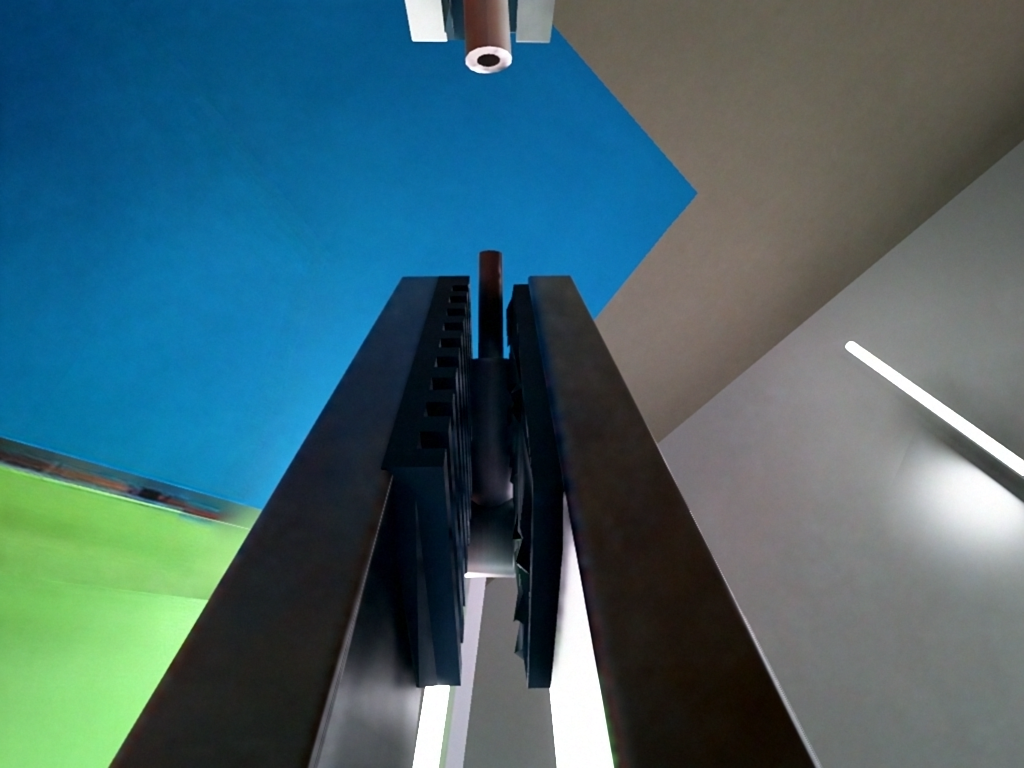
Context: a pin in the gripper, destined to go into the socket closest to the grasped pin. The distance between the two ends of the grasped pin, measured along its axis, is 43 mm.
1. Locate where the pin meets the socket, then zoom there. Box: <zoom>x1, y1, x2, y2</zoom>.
<zoom>300, 0, 870, 570</zoom>
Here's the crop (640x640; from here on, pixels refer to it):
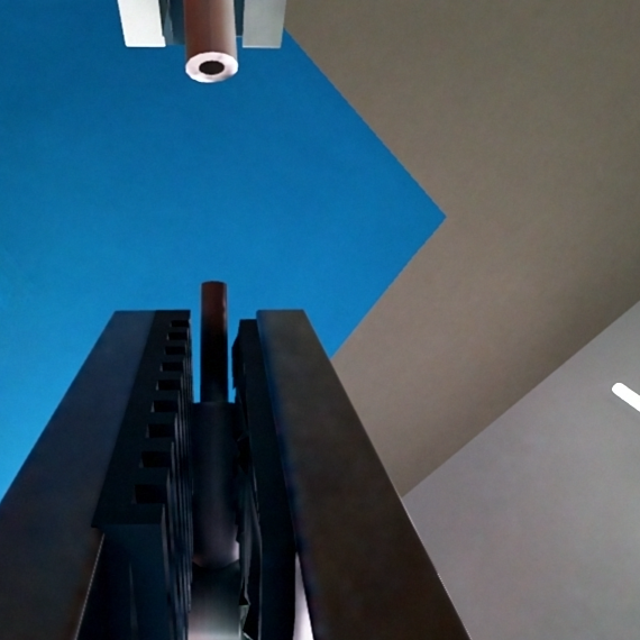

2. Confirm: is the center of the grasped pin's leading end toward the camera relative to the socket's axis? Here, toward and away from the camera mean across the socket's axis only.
Yes

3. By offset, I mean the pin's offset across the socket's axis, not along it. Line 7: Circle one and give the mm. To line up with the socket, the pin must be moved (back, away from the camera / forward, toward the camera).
Back, away from the camera, 2.6 mm

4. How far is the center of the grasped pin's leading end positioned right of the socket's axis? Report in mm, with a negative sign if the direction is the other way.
0.0

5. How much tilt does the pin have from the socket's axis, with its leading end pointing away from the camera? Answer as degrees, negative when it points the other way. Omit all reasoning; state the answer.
4.1

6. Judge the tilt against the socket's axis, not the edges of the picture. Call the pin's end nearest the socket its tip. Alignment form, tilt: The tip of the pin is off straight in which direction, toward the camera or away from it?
The tip is off straight by 4.1° away from the camera.

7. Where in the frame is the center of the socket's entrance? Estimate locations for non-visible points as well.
x=211, y=66

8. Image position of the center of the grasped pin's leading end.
x=213, y=282

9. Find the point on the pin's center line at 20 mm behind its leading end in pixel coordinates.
x=214, y=448

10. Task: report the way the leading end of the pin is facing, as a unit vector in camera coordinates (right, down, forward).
[-0.01, -1.00, 0.06]

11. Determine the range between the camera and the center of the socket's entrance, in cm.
8.6 cm

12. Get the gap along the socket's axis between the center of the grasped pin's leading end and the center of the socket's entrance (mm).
27.4 mm

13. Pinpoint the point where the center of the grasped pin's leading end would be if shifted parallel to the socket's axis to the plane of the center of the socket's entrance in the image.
x=212, y=53

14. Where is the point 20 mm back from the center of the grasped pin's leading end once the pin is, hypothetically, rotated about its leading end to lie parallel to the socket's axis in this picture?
x=215, y=448

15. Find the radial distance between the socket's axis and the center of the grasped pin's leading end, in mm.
2.6 mm
